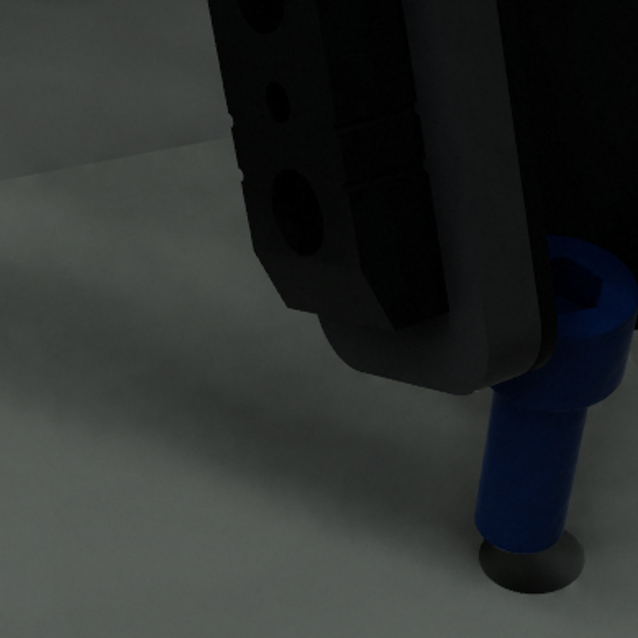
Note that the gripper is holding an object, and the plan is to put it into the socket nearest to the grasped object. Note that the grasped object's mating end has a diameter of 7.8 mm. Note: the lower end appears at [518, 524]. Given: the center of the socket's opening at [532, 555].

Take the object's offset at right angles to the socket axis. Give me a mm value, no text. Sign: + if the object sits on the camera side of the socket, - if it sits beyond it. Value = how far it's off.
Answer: -0.9
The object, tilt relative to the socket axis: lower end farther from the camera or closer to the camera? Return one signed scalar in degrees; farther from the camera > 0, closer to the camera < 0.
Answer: 4
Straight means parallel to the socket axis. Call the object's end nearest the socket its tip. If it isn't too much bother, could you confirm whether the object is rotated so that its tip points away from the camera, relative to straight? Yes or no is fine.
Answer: Yes
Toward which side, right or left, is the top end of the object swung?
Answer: right
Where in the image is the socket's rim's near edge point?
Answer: [530, 591]
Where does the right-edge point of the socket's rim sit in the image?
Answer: [583, 558]
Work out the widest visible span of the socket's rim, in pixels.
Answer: 102 px
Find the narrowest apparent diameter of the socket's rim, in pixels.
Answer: 70 px
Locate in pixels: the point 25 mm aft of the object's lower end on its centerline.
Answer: [558, 300]
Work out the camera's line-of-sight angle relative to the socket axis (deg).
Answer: 47 degrees
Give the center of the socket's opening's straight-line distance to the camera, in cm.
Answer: 17.7 cm
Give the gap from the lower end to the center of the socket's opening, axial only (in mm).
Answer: 2.8 mm
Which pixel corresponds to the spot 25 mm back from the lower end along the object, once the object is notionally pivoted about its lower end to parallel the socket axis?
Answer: [530, 286]
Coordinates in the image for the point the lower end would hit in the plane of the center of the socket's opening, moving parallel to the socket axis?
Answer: [517, 548]
